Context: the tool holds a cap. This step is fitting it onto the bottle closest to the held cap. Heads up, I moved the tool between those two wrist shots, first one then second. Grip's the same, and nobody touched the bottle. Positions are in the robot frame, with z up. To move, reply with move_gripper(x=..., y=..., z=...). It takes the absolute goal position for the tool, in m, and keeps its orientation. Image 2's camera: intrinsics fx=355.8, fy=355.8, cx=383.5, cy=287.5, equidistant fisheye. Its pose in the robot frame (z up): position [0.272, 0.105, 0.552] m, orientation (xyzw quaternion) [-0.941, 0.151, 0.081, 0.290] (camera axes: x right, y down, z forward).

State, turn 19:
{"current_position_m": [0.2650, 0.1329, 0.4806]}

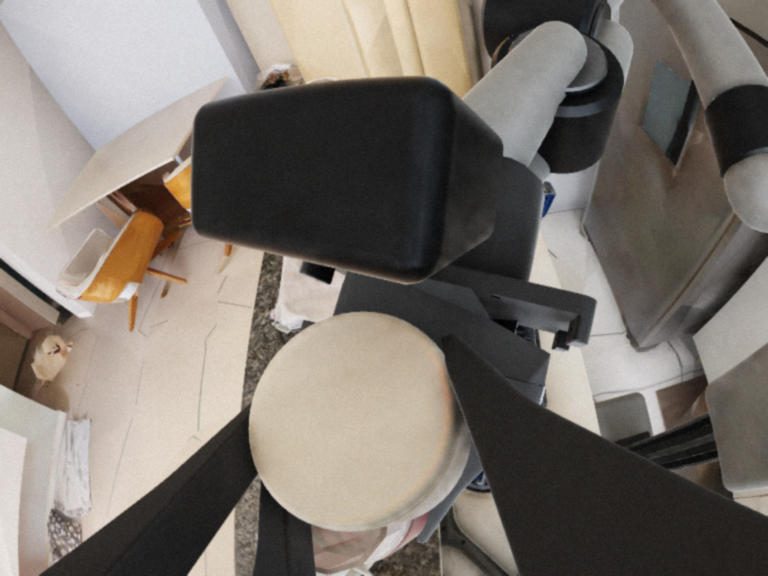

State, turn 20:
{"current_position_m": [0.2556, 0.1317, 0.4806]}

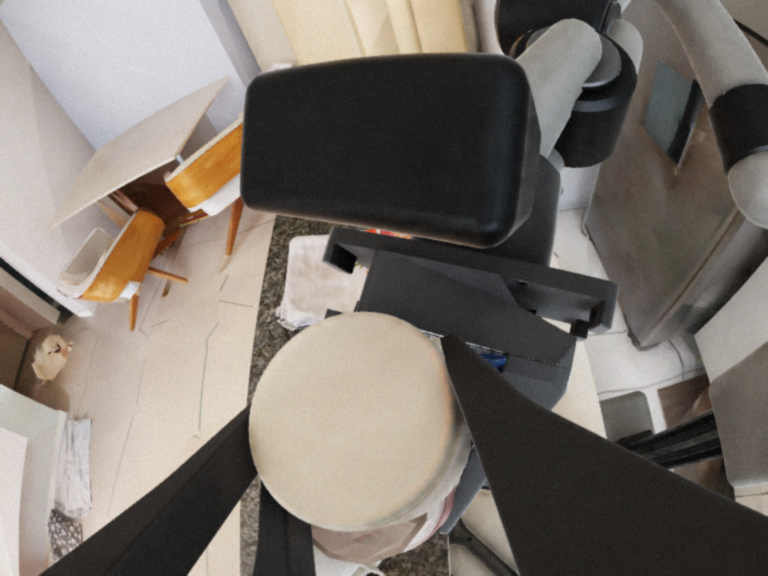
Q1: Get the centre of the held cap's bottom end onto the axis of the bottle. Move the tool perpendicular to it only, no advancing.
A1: move_gripper(x=0.2454, y=0.1205, z=0.4806)
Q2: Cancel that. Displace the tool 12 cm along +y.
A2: move_gripper(x=0.2556, y=0.2517, z=0.4806)
